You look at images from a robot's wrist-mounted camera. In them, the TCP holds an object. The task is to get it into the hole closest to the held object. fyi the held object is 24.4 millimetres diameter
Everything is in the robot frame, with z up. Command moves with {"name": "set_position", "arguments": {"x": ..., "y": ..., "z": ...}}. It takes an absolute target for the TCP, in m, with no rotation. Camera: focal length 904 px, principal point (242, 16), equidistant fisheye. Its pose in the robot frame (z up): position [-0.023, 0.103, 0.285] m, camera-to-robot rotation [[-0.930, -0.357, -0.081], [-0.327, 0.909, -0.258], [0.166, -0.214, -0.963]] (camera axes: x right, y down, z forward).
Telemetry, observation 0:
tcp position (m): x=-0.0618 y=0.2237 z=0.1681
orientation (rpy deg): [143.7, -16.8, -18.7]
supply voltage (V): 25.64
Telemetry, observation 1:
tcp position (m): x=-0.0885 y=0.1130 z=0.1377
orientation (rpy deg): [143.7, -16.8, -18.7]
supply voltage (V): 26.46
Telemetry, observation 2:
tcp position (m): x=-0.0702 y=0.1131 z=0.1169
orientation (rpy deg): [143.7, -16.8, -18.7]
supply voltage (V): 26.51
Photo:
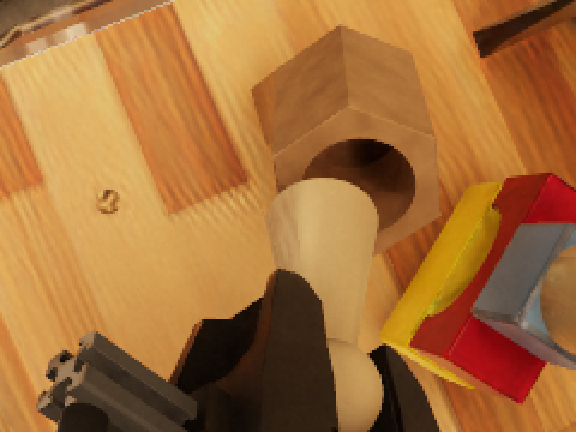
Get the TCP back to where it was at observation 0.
{"name": "set_position", "arguments": {"x": -0.0618, "y": 0.2237, "z": 0.1681}}
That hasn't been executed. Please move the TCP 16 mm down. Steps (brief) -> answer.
Now at x=-0.0702 y=0.1131 z=0.1169
Move by x=0.0000 y=0.0000 z=-0.0160
x: -0.0702 + 0.0000 = -0.0702
y: 0.1131 + 0.0000 = 0.1131
z: 0.1169 - 0.0160 = 0.1009
So: {"name": "set_position", "arguments": {"x": -0.0702, "y": 0.1131, "z": 0.1009}}
